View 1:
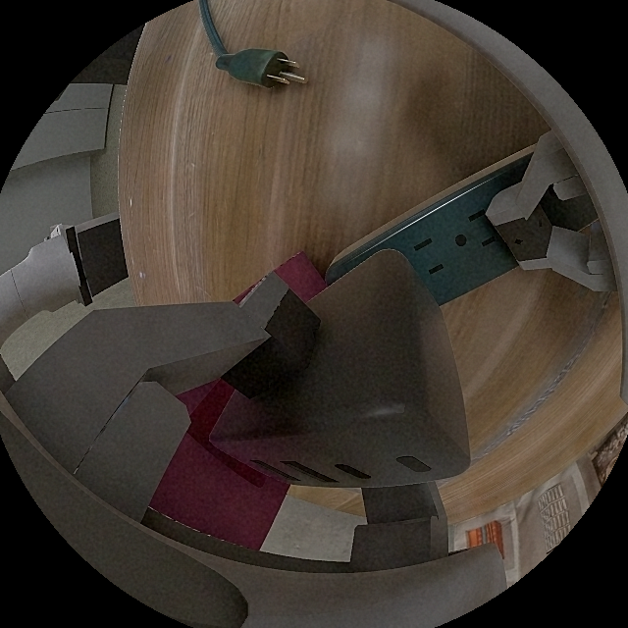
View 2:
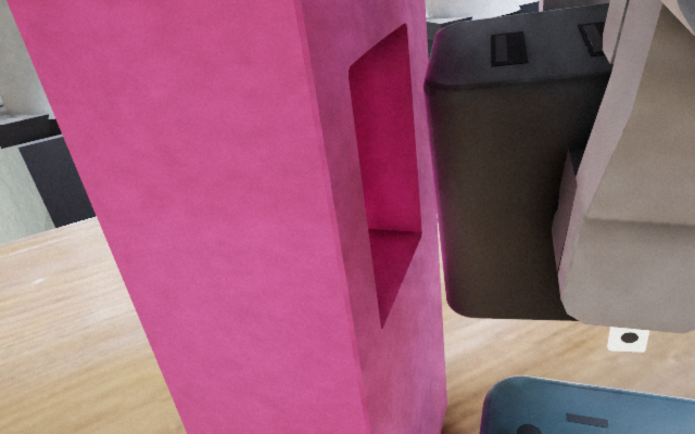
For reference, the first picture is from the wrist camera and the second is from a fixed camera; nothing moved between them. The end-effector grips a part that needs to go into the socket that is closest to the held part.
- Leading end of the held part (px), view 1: (273, 405)
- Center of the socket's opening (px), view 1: (258, 408)
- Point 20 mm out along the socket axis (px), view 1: (300, 399)
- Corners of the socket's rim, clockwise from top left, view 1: (259, 334), (308, 392), (260, 489), (180, 426)
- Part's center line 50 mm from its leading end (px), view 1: (427, 346)
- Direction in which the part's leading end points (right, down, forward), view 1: [-0.68, 0.46, 0.57]
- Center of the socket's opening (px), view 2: (394, 172)
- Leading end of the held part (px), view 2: (440, 172)
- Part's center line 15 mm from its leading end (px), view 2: (530, 168)
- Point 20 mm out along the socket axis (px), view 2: (509, 175)
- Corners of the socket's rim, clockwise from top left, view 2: (347, 66), (406, 20), (422, 234), (381, 331)
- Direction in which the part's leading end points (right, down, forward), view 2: [-0.96, 0.03, 0.28]
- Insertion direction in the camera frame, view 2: [-0.93, -0.06, 0.35]
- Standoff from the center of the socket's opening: 8.3 mm
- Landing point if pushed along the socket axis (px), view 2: (394, 171)
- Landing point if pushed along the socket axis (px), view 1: (257, 408)

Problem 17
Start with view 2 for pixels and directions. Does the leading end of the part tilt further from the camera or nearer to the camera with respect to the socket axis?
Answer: Nearer

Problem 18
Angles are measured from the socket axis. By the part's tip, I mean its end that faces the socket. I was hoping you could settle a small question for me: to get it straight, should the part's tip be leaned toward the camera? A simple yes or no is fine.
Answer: No

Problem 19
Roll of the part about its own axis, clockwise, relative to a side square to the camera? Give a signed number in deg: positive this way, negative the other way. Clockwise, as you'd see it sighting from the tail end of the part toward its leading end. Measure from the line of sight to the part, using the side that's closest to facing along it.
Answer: -32

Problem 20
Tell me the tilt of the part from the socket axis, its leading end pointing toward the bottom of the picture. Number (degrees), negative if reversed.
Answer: 4

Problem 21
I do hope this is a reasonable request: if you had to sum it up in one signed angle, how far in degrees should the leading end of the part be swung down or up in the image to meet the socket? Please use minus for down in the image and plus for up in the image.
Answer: +4°

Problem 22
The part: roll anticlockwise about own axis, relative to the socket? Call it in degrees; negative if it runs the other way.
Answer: 7
